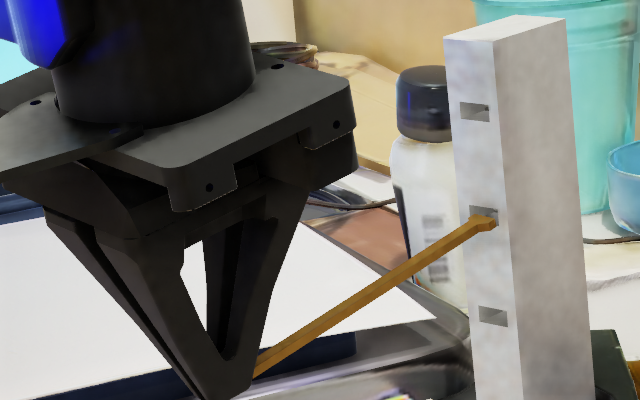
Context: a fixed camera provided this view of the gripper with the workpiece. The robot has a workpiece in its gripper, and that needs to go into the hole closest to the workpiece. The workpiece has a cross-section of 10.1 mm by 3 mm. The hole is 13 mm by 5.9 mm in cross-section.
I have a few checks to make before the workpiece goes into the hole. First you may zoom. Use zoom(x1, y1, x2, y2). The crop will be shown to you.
zoom(420, 160, 550, 290)
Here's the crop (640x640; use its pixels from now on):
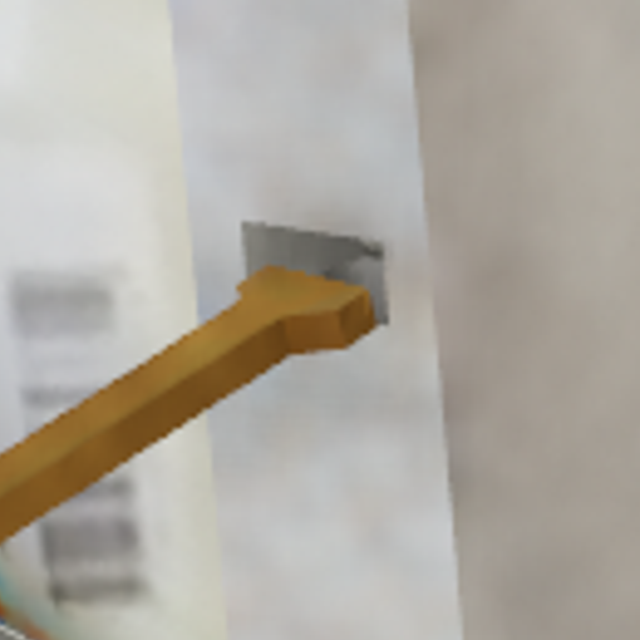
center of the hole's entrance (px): (314, 272)
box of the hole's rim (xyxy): [239, 219, 390, 326]
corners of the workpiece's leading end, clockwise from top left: (267, 263), (369, 288), (379, 327), (278, 302)
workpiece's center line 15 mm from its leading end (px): (165, 397)
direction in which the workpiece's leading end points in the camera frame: [0.74, -0.45, 0.51]
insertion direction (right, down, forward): [0.71, -0.25, 0.65]
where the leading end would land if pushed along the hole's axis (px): (354, 283)

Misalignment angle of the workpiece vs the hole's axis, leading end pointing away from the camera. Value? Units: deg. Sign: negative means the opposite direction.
-10

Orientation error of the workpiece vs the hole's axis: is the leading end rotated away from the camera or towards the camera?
towards

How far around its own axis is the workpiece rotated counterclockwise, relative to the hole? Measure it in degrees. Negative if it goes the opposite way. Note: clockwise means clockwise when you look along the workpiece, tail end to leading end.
-1

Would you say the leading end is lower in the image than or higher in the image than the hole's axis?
lower

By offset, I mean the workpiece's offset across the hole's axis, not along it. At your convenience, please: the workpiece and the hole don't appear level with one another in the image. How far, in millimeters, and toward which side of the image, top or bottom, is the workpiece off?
Toward the bottom, 2 mm

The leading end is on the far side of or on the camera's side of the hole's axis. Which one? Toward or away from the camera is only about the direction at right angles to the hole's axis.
camera's side

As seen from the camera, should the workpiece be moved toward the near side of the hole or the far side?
far

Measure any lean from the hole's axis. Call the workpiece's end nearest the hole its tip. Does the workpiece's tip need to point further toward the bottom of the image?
Yes
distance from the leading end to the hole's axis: 4 mm
